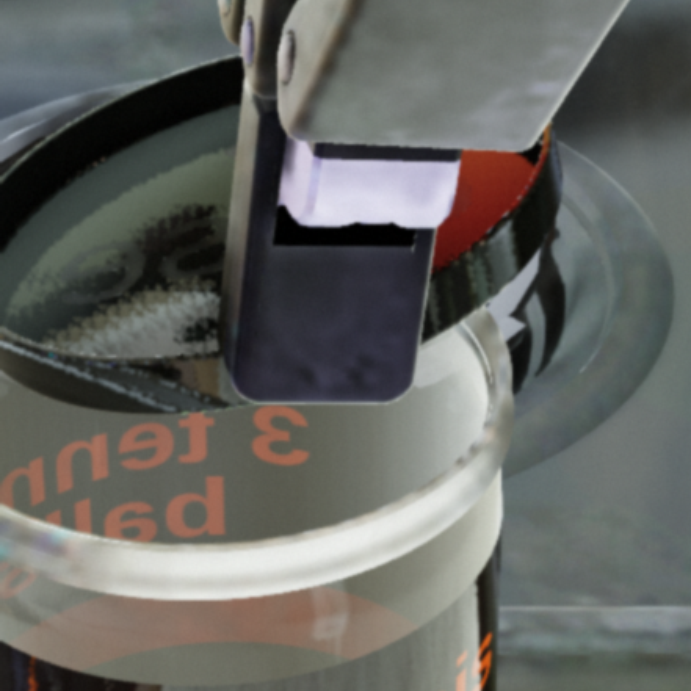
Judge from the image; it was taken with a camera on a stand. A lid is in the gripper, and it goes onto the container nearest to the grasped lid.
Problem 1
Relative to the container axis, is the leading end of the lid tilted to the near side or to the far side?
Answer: Near side

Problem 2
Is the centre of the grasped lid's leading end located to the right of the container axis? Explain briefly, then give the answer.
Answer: Leading end at (269,240), container at (208,367)
Gap along the axis ≈ 9.1 mm
Pushed straight on, it lands at (270,300)
Its miss has a component of 63.2 px right
Scale that way ≈ 7.95 px/mm
Offset = 63.2 / 7.95 = 7.9 mm
Answer: Yes

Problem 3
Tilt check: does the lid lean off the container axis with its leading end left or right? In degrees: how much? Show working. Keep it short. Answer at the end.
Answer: Leading end at (269,240)
10 mm back along its center line: (249,174)
If it were straight, that would be at (268,173)
The difference has a component of 19.2 px left
At about 8.02 px/mm, that's 19.2 / 8.02 = 2.4 mm
Its top leans asin(2.4 / 10) = 14° that way, so its leading end points right
Answer: 14° right

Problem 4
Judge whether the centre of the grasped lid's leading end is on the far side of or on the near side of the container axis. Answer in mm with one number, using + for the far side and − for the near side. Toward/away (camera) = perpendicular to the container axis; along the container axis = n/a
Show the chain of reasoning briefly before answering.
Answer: Leading end at (269,240), container at (208,367)
Gap along the axis ≈ 9.1 mm
Pushed straight on, it lands at (270,300)
Its miss has a component of 65.1 px to the far side
Scale that way ≈ 4.35 px/mm
Offset = 65.1 / 4.35 = 15.0 mm
Answer: 15.0

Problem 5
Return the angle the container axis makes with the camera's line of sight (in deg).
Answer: 56

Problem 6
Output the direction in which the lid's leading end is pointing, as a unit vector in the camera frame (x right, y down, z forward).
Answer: [0.20, 0.82, 0.53]

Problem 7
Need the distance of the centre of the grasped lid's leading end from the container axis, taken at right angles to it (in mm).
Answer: 16.9
